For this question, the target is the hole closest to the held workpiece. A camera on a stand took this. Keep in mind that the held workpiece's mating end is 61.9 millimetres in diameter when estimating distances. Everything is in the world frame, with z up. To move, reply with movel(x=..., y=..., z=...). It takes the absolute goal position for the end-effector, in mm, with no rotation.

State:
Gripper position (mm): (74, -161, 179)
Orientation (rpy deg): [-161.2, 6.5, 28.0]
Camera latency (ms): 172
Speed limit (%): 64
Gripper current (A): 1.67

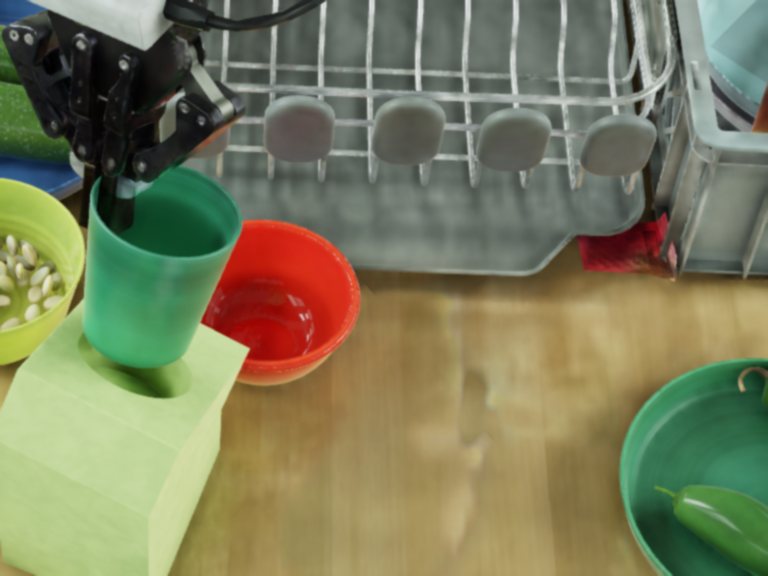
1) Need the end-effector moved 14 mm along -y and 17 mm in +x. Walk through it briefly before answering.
Now at (74, -161, 179)
Move by (17, -14, 0)
x: 74 + 17 = 91
y: -161 - 14 = -175
z: 179 + 0 = 179
Final answer: movel(x=91, y=-175, z=179)
